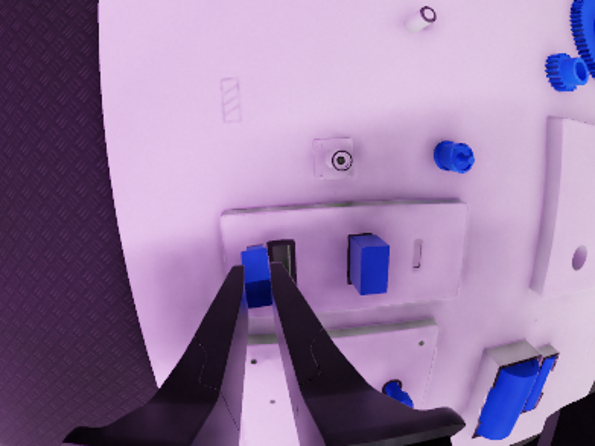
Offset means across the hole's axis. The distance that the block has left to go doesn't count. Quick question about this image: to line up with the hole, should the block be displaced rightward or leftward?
It should be displaced rightward.
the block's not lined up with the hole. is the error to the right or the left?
to the left
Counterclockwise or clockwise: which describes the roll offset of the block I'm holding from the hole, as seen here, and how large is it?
Counterclockwise, 6°.
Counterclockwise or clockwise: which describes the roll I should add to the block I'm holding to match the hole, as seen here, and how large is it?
Clockwise, 6°.
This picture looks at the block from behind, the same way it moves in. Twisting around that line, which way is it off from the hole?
Counterclockwise.
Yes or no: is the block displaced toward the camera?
Yes
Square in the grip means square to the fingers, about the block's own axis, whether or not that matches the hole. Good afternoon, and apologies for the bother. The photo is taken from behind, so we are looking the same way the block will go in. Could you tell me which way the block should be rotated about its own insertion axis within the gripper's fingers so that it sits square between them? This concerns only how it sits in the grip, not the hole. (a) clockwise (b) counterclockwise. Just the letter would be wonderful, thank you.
a
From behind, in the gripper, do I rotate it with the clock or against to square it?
with
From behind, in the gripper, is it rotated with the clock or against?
against
